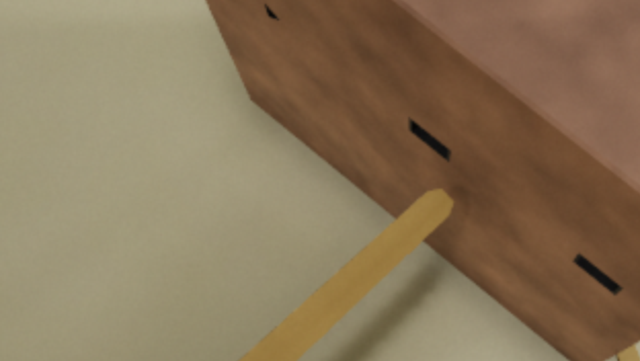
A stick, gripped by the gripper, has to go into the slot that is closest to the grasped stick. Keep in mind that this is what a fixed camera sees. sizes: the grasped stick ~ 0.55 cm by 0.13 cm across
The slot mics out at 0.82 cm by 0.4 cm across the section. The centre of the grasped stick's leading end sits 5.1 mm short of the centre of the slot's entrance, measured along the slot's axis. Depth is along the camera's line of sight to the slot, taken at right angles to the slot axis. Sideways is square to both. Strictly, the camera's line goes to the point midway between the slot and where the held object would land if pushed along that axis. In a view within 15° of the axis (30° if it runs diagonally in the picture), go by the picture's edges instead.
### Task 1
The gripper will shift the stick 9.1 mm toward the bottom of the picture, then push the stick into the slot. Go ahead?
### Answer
Not yet. That move goes the wrong way. Roll the stick 20 degrees counterclockwise, as seen from its tail end. Move the stick 9.1 mm toward the top of the picture. Then push it straight in.
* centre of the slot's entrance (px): (429, 140)
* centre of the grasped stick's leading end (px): (446, 195)
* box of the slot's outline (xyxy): [411, 120, 447, 159]
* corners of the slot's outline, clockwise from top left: (411, 120), (447, 149), (446, 159), (412, 131)
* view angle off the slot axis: 69 degrees
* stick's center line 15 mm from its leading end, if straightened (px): (379, 259)
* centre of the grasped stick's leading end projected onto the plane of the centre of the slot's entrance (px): (466, 175)
